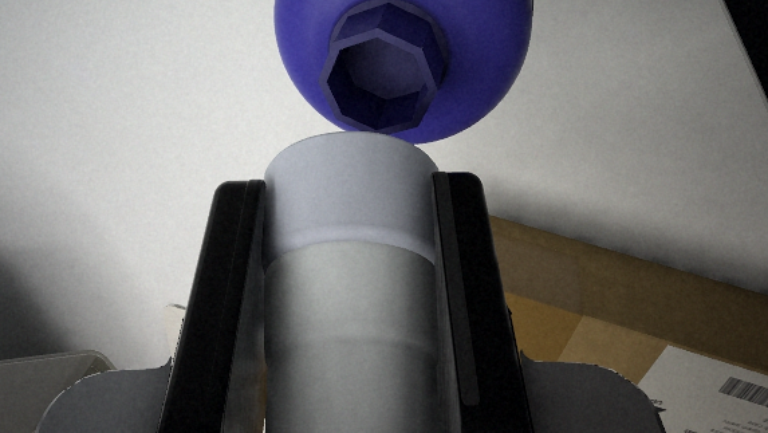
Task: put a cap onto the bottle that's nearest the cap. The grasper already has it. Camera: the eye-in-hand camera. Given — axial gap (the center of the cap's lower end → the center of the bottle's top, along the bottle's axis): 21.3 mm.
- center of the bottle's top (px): (376, 86)
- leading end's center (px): (352, 181)
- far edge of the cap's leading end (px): (329, 221)
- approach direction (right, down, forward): [0.21, -0.59, 0.78]
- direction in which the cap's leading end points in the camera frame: [0.01, -0.86, 0.52]
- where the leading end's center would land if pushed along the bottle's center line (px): (378, 108)
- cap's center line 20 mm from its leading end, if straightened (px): (317, 278)

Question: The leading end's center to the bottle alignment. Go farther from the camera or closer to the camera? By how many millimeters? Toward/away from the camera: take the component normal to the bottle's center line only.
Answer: 3.7 mm closer

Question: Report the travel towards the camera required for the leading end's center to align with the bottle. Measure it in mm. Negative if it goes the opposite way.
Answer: +3.7

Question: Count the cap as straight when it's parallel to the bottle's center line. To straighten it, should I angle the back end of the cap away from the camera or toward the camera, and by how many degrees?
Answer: Toward the camera, 19 degrees

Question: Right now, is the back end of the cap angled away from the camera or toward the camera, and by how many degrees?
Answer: Away from the camera, 19 degrees

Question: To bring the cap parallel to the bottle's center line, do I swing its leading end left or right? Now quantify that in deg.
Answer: 17° right
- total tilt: 25°
